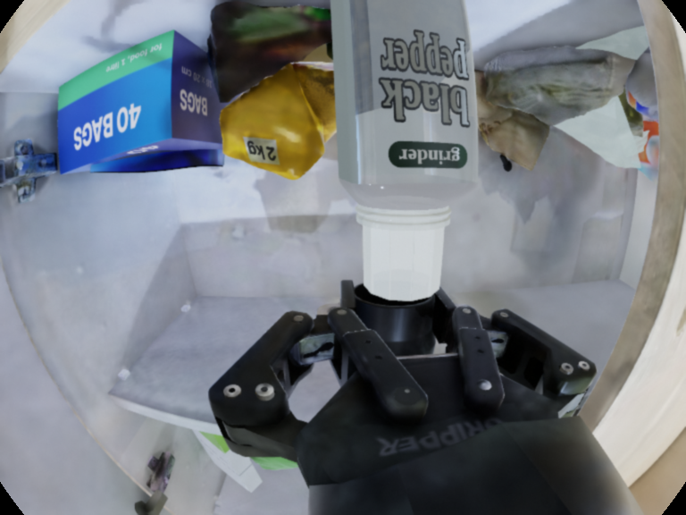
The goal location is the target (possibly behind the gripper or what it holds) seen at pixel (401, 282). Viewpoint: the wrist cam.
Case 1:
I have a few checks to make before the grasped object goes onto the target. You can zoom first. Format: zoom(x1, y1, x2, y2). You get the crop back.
zoom(260, 200, 450, 390)
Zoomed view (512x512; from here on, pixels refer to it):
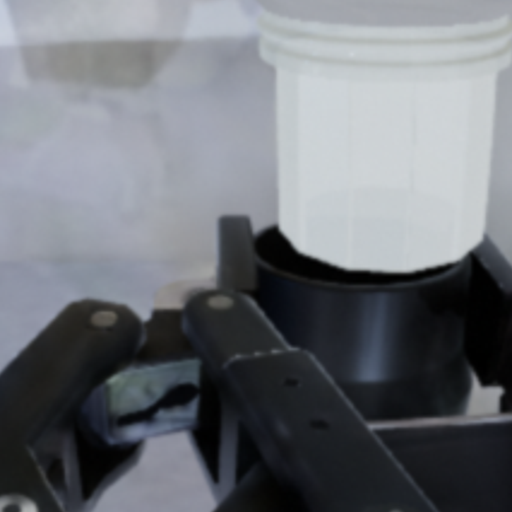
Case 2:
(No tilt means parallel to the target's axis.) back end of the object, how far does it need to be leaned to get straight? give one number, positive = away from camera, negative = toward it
+8.1°
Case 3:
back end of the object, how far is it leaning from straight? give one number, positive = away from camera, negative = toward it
-8.1°
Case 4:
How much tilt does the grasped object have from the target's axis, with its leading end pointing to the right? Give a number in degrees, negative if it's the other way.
0.5
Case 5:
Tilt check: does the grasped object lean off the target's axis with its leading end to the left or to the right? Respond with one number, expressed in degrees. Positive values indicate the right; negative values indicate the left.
0.5
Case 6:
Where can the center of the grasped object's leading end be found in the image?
(357, 246)
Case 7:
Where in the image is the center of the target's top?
(381, 223)
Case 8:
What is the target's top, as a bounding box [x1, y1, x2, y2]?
[282, 183, 482, 272]
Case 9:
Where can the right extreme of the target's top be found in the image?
(483, 226)
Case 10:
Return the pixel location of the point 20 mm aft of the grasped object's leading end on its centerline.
(353, 334)
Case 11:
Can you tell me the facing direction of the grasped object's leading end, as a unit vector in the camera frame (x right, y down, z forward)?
[-0.01, -0.98, -0.21]
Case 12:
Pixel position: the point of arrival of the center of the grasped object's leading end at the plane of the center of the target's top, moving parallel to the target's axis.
(358, 221)
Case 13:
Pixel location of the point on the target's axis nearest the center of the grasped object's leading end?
(380, 247)
